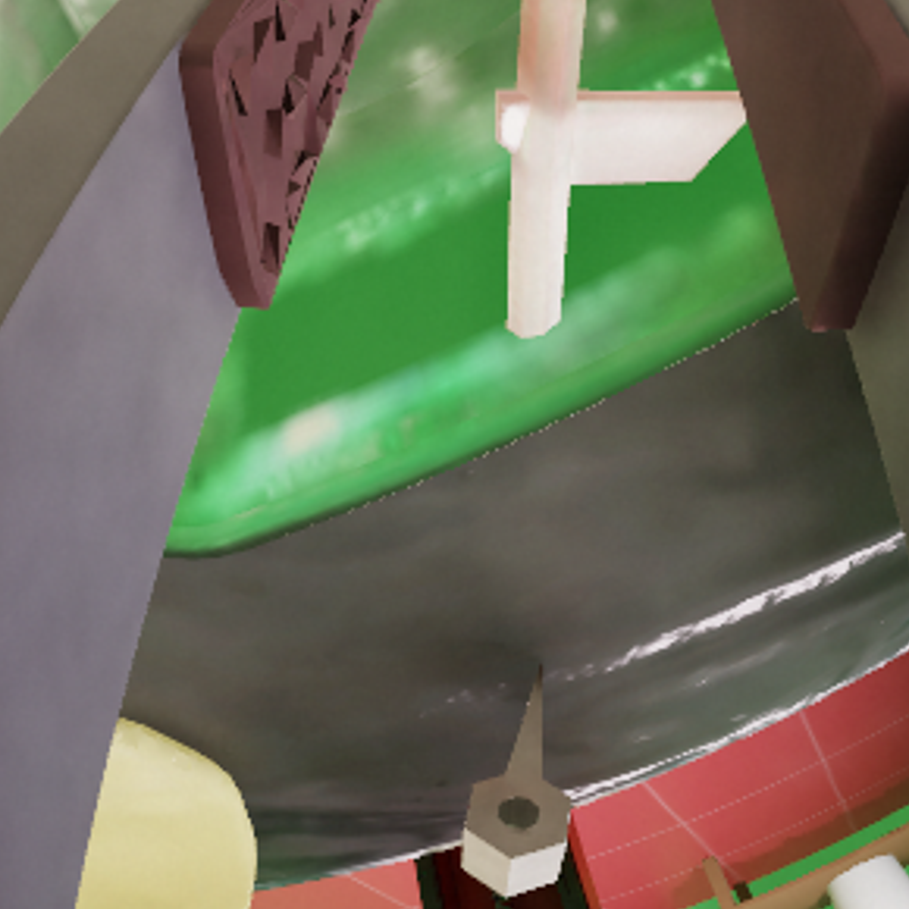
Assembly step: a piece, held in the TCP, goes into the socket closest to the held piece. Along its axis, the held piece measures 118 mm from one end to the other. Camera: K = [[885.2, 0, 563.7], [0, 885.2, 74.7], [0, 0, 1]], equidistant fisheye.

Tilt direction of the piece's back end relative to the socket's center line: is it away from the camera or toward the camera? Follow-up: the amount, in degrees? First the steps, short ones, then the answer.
Leading end at [533, 327]
30 mm back along its center line: [550, 95]
If it were straight, that would be at [554, 94]
The difference has a component of 1.2 px toward the camera
At about 2.61 px/mm, that's 1.2 / 2.61 = 0.5 mm
Its back end leans asin(0.5 / 30) = 1° that way, so its leading end points away from the camera
Answer: Toward, 1°
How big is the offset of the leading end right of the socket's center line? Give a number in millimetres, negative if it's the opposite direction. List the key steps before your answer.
Leading end at [533, 327], socket at [518, 812]
Gap along the axis ≈ 117.6 mm
Pushed straight in, it lands at [491, 791]
Its miss has a component of 29.8 px left
Scale that way ≈ 5.02 px/mm
Offset = 29.8 / 5.02 = 5.9 mm
Answer: -5.9
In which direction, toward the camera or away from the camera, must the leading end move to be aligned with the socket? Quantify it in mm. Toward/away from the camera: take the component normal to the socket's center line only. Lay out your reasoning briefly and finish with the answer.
Leading end at [533, 327], socket at [518, 812]
Gap along the axis ≈ 117.6 mm
Pushed straight in, it lands at [491, 791]
Its miss has a component of 18.5 px away from the camera
Scale that way ≈ 3.97 px/mm
Offset = 18.5 / 3.97 = 4.7 mm
Answer: Toward, 4.7 mm
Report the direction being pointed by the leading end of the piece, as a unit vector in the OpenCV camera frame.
[-0.08, 0.96, 0.28]
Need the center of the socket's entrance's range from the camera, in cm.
19.7 cm
